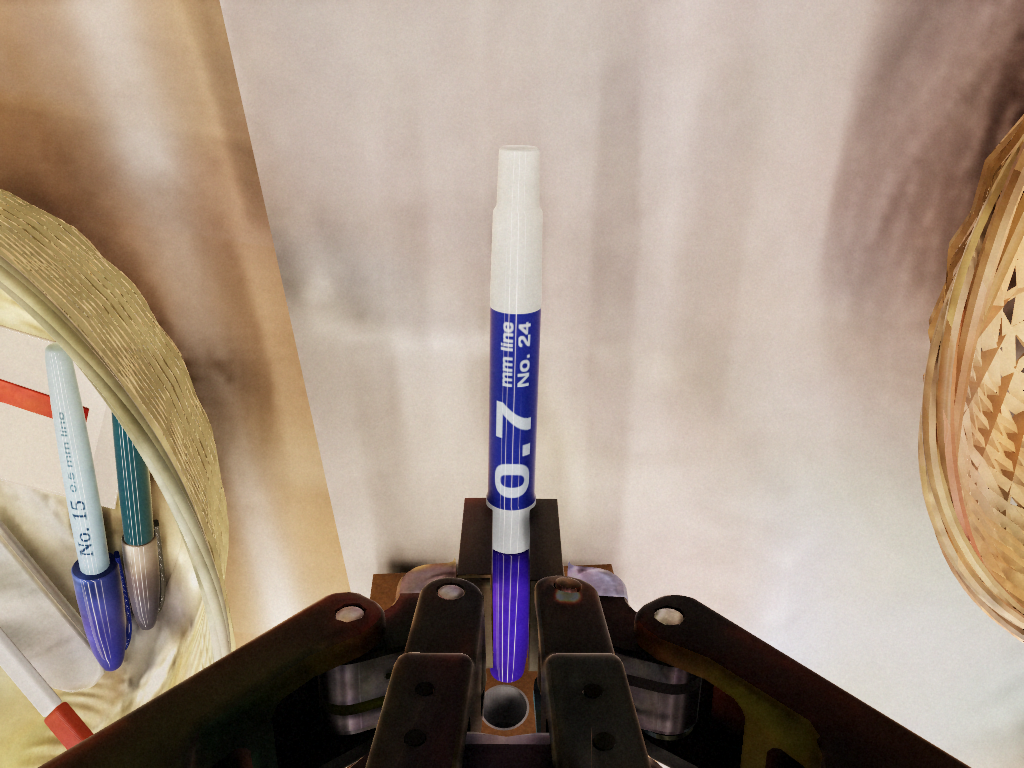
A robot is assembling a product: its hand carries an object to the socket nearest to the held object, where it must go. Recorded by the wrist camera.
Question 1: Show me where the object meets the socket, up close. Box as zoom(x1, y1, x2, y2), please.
zoom(380, 508, 640, 768)
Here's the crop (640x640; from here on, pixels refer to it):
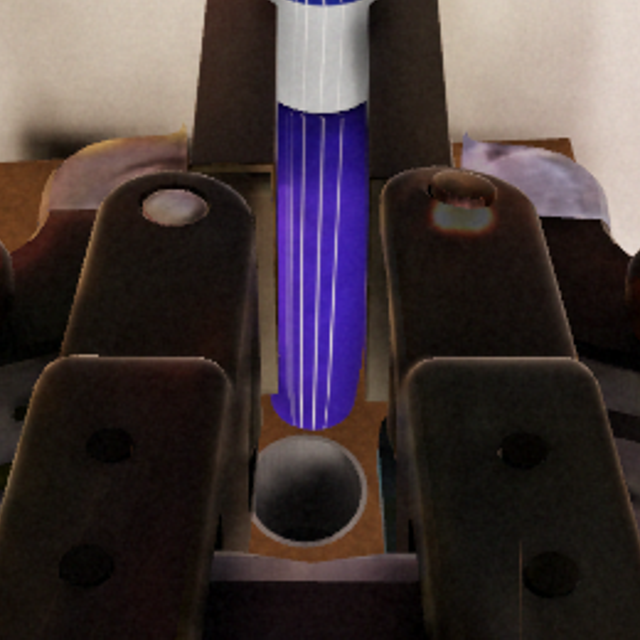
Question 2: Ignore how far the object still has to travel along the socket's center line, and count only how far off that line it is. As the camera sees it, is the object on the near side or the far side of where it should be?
the far side
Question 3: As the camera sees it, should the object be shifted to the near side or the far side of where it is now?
the near side
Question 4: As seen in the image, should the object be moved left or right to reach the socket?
Left
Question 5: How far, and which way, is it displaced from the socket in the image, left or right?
1 mm right
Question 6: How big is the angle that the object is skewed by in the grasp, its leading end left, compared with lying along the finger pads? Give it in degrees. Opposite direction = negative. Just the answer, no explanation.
+1
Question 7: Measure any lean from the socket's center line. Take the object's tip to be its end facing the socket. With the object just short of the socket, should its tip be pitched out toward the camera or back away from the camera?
Back away from the camera
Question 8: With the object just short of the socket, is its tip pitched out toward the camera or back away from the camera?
Out toward the camera
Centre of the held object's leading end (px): (313, 395)
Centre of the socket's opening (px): (305, 489)
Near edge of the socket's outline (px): (304, 542)
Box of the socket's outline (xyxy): [248, 439, 361, 541]
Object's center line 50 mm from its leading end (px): (321, 24)
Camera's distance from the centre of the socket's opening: 21.9 cm
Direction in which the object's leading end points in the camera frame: [-0.02, 0.91, 0.42]
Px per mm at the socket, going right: 8.7
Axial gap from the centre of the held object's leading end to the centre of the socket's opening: 15 mm
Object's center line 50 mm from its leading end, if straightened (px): (316, 56)
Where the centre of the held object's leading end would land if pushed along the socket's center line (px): (312, 482)
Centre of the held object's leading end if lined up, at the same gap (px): (305, 401)
